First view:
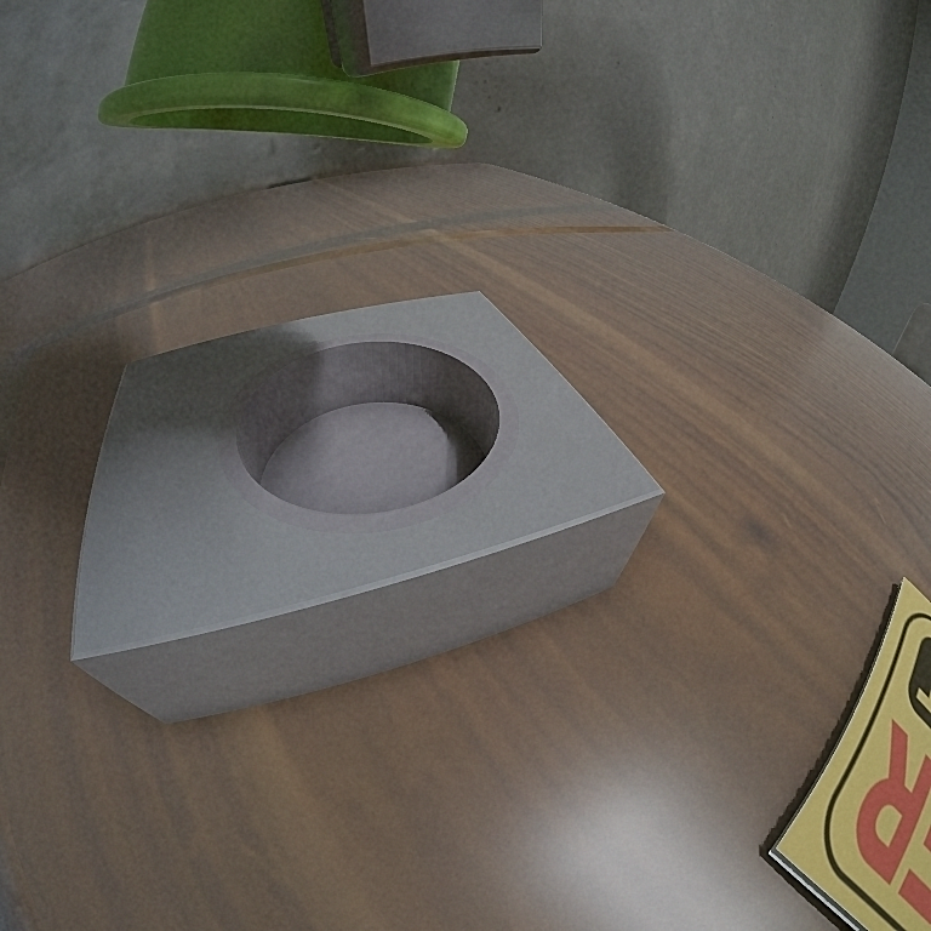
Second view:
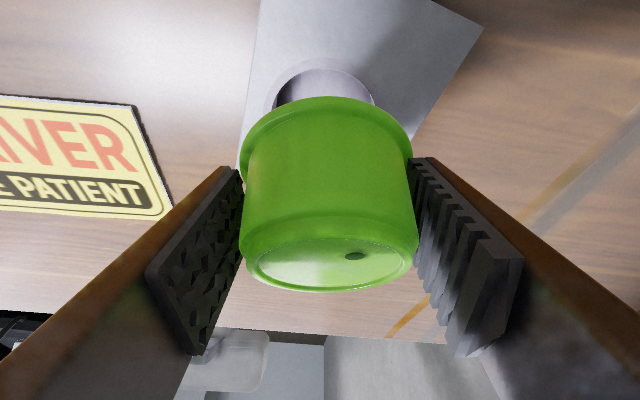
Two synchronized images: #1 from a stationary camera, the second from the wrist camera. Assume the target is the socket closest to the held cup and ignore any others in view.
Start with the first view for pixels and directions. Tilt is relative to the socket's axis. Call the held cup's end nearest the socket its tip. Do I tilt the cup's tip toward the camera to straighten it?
No.
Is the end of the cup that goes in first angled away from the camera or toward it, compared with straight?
toward
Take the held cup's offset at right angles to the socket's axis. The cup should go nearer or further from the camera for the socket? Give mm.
Further, 3.2 mm.
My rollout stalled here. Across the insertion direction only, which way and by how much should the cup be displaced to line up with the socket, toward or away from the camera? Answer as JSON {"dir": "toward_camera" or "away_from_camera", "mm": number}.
{"dir": "away_from_camera", "mm": 3.2}
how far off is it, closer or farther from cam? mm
closer, 3.2 mm
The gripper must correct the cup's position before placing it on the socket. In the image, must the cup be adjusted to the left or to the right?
To the right
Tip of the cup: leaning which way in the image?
Left
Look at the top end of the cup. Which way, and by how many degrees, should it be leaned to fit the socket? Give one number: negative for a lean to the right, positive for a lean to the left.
+12°
